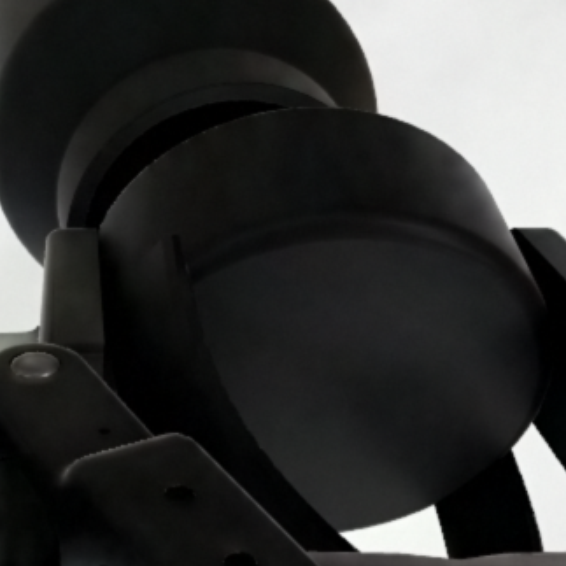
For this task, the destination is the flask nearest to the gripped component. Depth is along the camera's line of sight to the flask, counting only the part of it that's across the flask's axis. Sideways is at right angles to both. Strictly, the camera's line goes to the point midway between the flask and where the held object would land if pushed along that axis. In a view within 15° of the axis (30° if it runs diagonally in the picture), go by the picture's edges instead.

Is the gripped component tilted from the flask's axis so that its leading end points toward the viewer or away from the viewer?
Toward
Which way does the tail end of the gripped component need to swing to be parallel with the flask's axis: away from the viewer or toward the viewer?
Toward
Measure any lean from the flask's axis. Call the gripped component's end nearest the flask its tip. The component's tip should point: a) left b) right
a
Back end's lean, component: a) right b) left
b
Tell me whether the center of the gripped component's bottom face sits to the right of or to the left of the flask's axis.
Right
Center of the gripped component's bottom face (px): (292, 275)
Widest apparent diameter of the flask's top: 328 px
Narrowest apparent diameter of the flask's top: 282 px
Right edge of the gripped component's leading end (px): (496, 206)
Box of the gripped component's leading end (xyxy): [87, 104, 501, 415]
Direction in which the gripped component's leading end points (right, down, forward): [-0.01, -0.58, 0.81]
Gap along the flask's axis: 16 mm
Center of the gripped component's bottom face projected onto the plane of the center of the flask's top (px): (265, 225)
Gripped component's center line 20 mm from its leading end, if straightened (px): (332, 351)
